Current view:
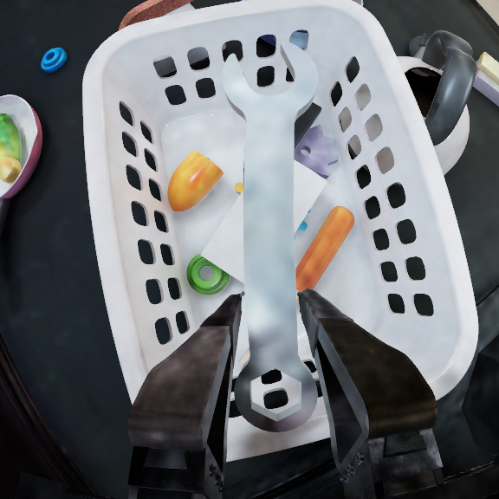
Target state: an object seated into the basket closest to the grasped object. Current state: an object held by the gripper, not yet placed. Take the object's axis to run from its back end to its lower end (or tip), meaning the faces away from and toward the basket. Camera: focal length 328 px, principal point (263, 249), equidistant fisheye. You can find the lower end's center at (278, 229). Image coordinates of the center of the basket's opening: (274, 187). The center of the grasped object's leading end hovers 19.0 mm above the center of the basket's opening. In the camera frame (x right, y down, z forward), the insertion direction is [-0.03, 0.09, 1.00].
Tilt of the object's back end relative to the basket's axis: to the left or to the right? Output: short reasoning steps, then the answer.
Lower end at (278, 229)
10 mm back along its center line: (278, 227)
If it were straight, that would be at (280, 225)
The difference has a component of 1.5 px to the left
At about 2.4 px/mm, that's 1.5 / 2.4 = 0.6 mm
Its back end leans asin(0.6 / 10) = 3° that way, so its lower end points to the right
Answer: Left
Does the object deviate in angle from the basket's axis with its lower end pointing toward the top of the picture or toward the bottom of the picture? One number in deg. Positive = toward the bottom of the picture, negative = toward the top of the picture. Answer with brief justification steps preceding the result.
Lower end at (278, 229)
10 mm back along its center line: (278, 227)
If it were straight, that would be at (280, 225)
The difference has a component of 1.6 px toward the bottom of the picture
At about 2.38 px/mm, that's 1.6 / 2.38 = 0.7 mm
Its back end leans asin(0.7 / 10) = 4° that way, so its lower end points toward the top of the picture
Answer: -4
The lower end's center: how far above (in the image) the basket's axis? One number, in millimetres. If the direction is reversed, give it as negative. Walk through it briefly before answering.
Lower end at (278, 229), basket at (274, 187)
Gap along the axis ≈ 19.0 mm
Pushed straight in, it lands at (275, 234)
Its miss has a component of 47.5 px toward the bottom of the picture
Scale that way ≈ 1.92 px/mm
Offset = 47.5 / 1.92 = 24.7 mm
Answer: -24.7
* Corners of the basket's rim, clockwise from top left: (102, 50), (351, 5), (463, 365), (171, 446)
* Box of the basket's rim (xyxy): [102, 5, 463, 446]
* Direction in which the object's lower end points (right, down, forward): [0.03, 0.02, 1.00]
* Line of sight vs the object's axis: 5 degrees
